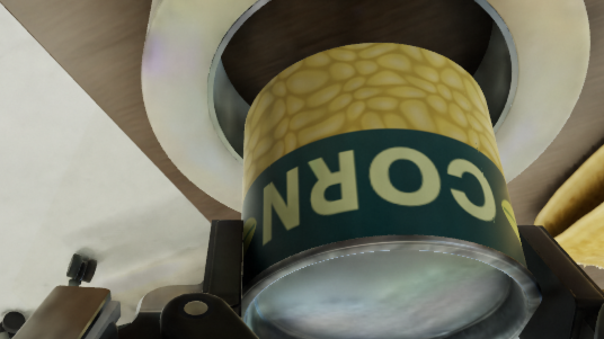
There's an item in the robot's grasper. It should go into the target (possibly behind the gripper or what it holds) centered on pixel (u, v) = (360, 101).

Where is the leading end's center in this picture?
(364, 133)

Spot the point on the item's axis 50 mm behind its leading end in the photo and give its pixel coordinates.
(381, 301)

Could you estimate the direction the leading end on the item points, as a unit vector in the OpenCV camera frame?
[0.00, -0.80, 0.59]

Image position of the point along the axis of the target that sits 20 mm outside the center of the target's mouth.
(366, 156)

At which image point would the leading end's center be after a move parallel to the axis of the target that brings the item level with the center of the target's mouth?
(363, 123)

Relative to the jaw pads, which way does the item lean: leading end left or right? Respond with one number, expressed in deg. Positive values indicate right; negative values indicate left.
0

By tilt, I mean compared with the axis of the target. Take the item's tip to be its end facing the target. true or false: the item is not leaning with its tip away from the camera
true

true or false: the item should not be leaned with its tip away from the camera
false

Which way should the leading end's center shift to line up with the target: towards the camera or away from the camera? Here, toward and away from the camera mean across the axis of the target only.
towards

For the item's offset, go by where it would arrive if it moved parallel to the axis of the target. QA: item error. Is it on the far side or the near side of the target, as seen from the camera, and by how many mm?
Far side, 8 mm

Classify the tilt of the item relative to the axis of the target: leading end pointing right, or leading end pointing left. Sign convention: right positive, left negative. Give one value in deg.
1
